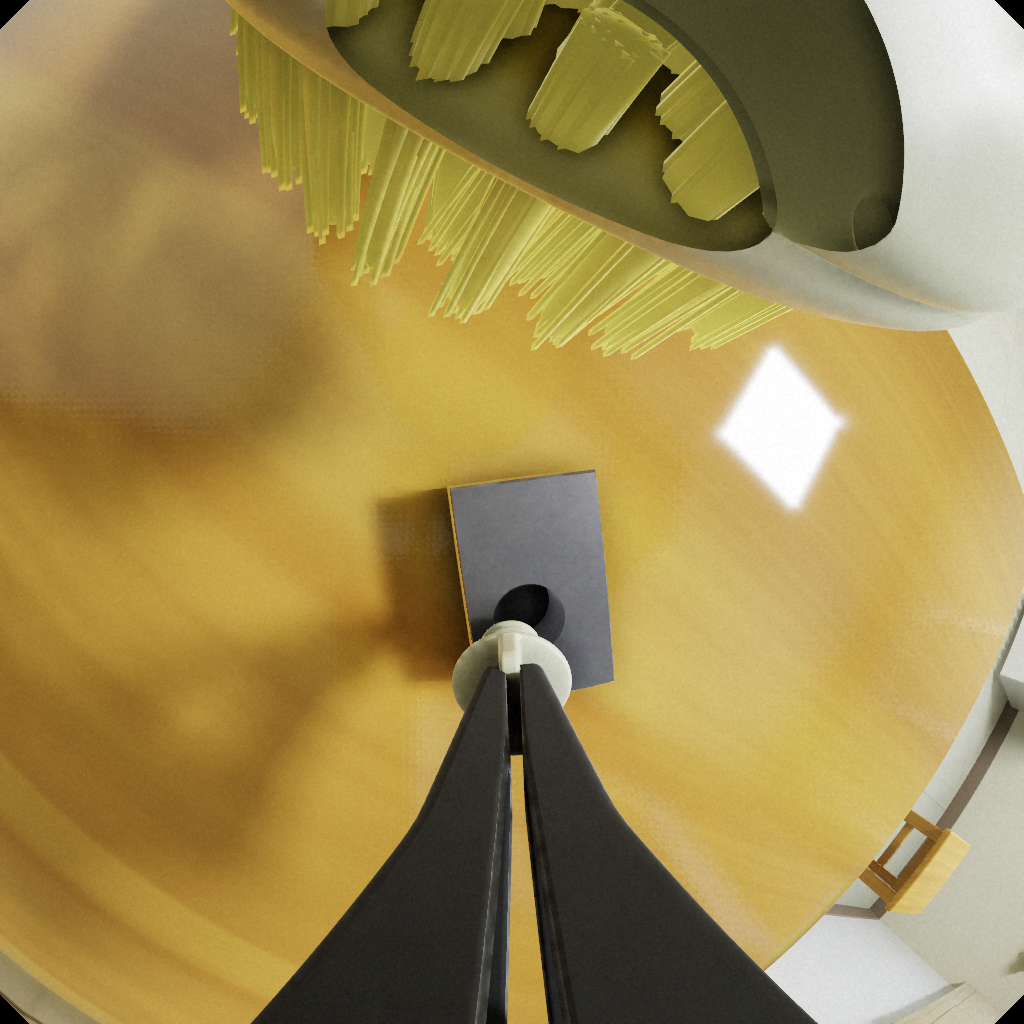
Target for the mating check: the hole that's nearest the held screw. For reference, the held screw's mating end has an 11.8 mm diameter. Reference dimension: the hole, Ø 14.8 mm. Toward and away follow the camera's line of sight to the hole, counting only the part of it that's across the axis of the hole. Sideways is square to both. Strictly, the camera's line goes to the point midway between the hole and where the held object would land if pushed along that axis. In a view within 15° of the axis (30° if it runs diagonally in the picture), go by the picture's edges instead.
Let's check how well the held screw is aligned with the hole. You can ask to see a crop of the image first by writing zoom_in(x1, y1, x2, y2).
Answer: zoom_in(420, 520, 620, 720)
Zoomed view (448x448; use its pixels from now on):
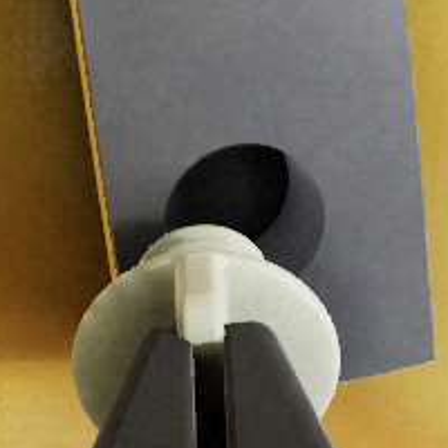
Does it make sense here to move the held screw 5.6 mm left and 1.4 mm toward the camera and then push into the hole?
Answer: Not yet. That move goes the wrong way. Swing the held screw's rear end 11 deg right and 4 deg toward the camera, pivoting on its leading end. Move the held screw 5.6 mm right and 1.4 mm toward the camera. Then slide it straight in.
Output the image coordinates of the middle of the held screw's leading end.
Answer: [203, 276]
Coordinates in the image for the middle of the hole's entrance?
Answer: [245, 223]
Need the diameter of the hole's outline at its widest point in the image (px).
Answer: 164 px
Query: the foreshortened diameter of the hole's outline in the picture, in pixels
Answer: 152 px
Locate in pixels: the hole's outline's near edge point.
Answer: [206, 154]
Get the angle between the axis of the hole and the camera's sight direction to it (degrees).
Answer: 20 deg
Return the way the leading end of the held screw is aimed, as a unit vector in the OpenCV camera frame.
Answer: [-0.03, -0.22, 0.97]
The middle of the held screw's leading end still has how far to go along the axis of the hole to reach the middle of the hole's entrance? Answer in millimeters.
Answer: 2.8 mm
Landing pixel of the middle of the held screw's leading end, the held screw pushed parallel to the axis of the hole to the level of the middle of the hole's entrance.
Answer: [198, 266]
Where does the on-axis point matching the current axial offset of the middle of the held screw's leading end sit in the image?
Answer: [251, 232]
